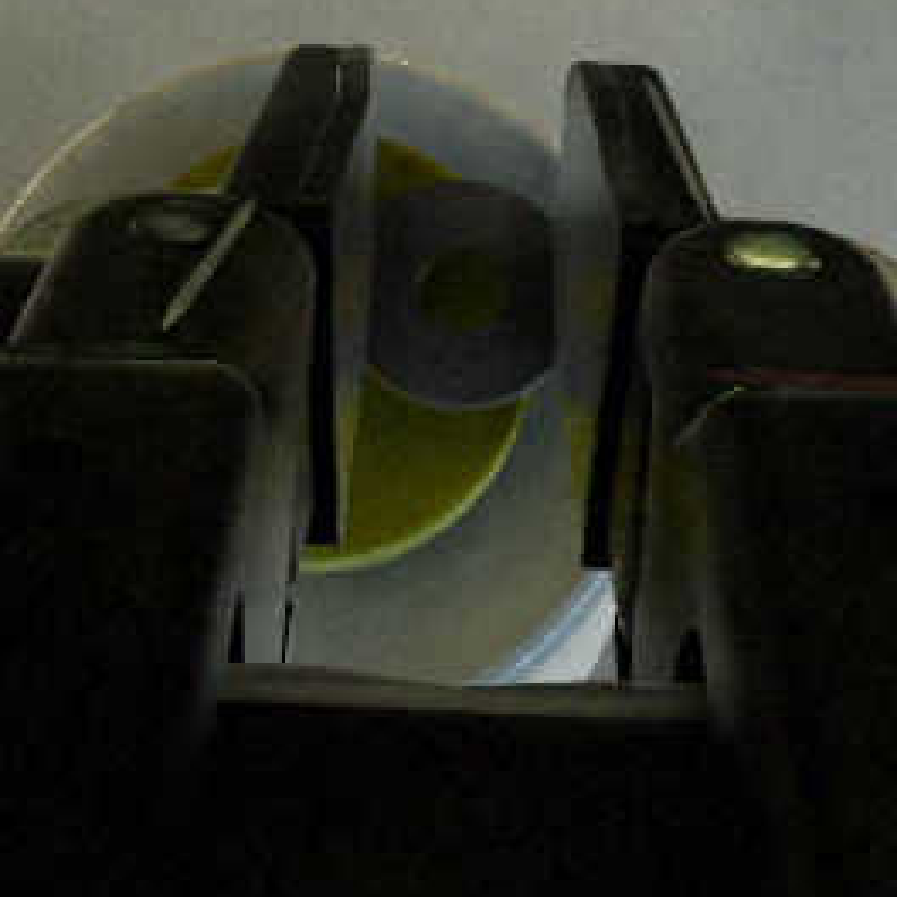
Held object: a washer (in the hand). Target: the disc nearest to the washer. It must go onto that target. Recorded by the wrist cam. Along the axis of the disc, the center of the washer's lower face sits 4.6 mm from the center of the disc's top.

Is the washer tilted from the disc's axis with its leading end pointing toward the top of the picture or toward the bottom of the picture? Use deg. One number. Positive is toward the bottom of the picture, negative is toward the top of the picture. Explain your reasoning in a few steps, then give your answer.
Leading end at [460, 297]
10 mm back along its center line: [464, 247]
If it were straight, that would be at [463, 263]
The difference has a component of 16.1 px toward the top of the picture
At about 12.98 px/mm, that's 16.1 / 12.98 = 1.2 mm
Its top leans asin(1.2 / 10) = 7° that way, so its leading end points toward the bottom of the picture
Answer: +7

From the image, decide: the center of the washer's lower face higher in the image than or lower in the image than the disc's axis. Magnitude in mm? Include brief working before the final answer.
Leading end at [460, 297], disc at [315, 334]
Gap along the axis ≈ 4.6 mm
Pushed straight on, it lands at [458, 312]
Its miss has a component of 24.1 px toward the top of the picture
Scale that way ≈ 11.87 px/mm
Offset = 24.1 / 11.87 = 2.0 mm
Answer: Higher, 2.0 mm

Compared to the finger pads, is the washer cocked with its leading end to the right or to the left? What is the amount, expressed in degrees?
Hard to tell from this view: probably between 7° left and 25° right. I'd look again from closer, or from another side.

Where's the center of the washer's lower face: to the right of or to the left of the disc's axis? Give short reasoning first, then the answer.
Leading end at [460, 297], disc at [315, 334]
Gap along the axis ≈ 4.6 mm
Pushed straight on, it lands at [458, 312]
Its miss has a component of 142.1 px to the right
Scale that way ≈ 12.22 px/mm
Offset = 142.1 / 12.22 = 11.6 mm
Answer: Right
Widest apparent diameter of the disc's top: 447 px
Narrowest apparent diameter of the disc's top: 430 px
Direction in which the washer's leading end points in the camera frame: [-0.07, 0.43, 0.90]
